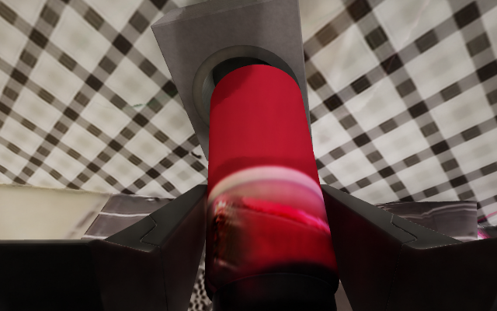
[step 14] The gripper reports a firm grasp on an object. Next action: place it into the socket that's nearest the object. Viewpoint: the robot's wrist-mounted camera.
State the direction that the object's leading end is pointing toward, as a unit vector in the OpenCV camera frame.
[-0.03, -0.69, 0.73]
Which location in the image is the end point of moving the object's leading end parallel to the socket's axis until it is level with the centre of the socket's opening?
(256, 97)
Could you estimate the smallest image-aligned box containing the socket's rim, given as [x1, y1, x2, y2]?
[201, 56, 290, 136]
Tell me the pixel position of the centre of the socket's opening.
(245, 100)
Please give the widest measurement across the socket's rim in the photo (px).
89 px
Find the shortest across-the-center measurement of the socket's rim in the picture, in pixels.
79 px
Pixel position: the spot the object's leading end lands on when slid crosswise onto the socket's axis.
(244, 103)
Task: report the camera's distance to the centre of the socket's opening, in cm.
16.5 cm
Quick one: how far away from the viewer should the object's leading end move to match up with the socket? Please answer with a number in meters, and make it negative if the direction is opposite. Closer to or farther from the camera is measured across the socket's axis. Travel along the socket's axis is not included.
0.0037
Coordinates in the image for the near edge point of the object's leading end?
(263, 63)
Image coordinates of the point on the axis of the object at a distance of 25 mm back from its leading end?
(258, 127)
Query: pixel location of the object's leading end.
(255, 100)
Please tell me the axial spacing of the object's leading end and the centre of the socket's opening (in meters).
0.0039 m
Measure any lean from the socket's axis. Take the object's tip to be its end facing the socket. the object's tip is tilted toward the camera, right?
yes
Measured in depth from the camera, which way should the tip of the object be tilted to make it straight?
Away from the camera
